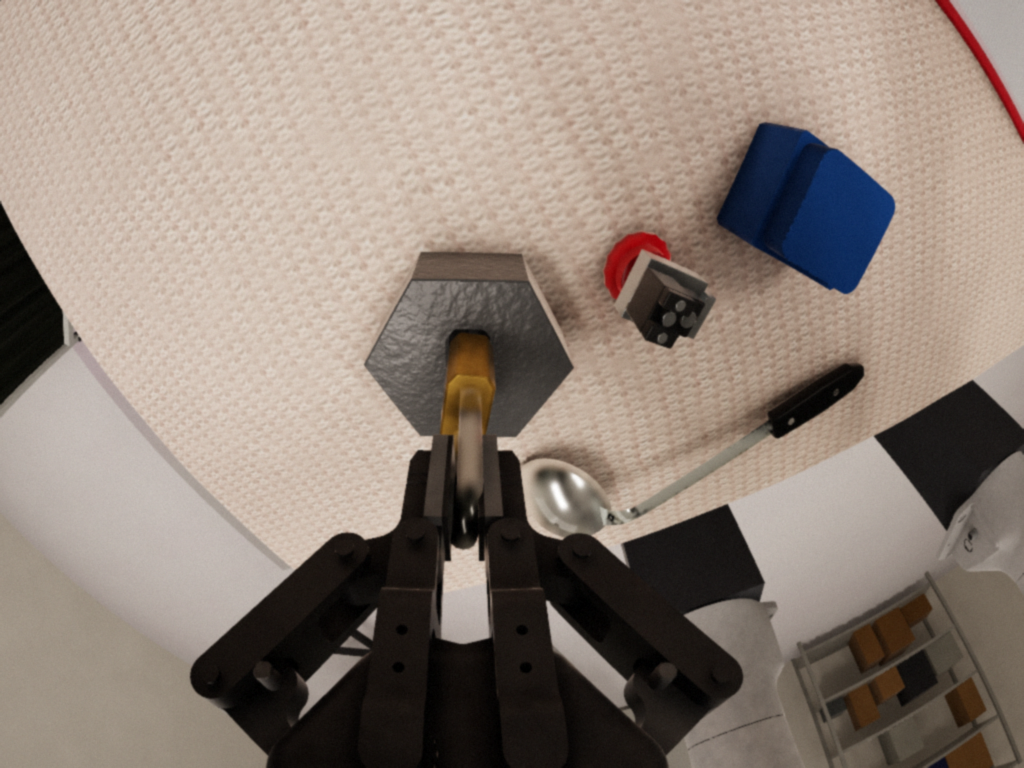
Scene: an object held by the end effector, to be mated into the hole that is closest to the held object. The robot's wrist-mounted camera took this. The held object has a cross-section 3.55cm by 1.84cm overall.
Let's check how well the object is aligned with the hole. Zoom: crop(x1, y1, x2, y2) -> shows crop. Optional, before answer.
crop(280, 270, 610, 600)
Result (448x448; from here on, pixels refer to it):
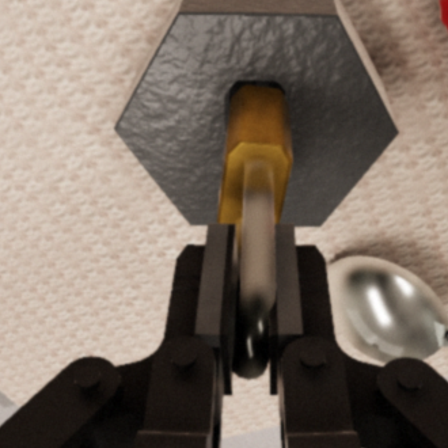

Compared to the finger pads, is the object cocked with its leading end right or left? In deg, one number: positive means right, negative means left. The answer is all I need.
0

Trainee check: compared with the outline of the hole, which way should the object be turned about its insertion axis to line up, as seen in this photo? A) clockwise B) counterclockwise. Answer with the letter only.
B

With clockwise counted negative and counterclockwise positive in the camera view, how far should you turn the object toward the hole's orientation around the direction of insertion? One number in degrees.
+8°

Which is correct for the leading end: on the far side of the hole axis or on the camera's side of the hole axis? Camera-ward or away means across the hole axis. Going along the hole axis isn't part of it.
camera's side

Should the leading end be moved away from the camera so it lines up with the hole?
yes

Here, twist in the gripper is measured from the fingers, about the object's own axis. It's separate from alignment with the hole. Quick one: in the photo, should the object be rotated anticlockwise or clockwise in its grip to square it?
It should be rotated anticlockwise in its grip.

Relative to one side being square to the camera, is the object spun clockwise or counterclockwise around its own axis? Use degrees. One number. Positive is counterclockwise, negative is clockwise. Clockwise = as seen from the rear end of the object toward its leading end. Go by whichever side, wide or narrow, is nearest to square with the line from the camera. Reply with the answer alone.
-7

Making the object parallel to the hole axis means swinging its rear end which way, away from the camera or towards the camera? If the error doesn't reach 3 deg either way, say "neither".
neither
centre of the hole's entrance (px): [256, 131]
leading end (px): [254, 133]
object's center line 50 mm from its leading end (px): [252, 239]
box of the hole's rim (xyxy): [224, 80, 288, 177]
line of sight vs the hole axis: 32 deg
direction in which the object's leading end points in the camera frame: [-0.07, -0.57, 0.82]
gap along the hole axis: 4 mm
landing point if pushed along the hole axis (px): [254, 127]
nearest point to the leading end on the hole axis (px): [255, 137]
